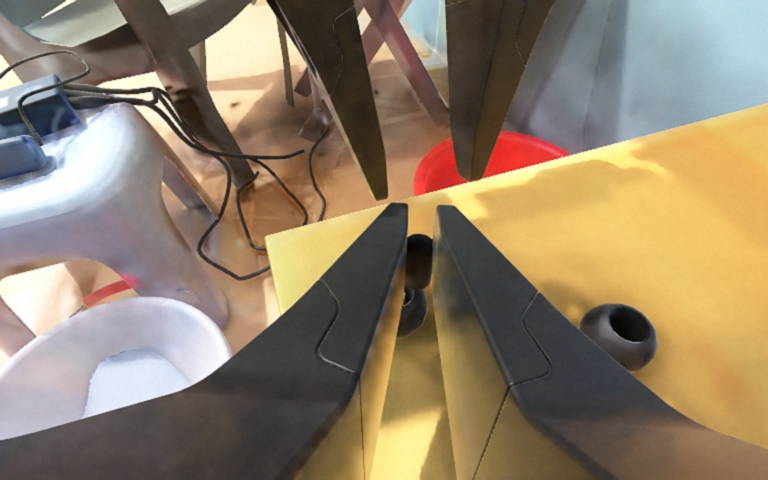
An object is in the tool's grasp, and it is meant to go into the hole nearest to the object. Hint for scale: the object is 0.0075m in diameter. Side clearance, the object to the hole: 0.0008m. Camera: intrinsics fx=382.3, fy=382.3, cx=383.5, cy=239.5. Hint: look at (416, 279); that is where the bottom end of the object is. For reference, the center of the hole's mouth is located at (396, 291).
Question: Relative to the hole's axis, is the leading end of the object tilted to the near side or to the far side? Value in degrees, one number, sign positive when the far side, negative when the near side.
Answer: -11
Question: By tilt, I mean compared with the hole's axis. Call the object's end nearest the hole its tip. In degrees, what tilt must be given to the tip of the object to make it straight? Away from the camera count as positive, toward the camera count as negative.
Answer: +11°
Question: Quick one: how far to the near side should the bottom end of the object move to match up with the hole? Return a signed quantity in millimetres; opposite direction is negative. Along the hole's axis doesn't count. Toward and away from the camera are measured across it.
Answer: +1
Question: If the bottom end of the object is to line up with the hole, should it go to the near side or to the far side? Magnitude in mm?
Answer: Near side, 1 mm
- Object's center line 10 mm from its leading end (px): (418, 251)
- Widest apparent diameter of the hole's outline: 34 px
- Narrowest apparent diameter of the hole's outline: 30 px
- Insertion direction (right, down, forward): [0.01, 0.63, 0.78]
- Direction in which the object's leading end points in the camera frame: [-0.01, 0.76, 0.65]
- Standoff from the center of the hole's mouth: 4 mm
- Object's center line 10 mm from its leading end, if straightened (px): (418, 256)
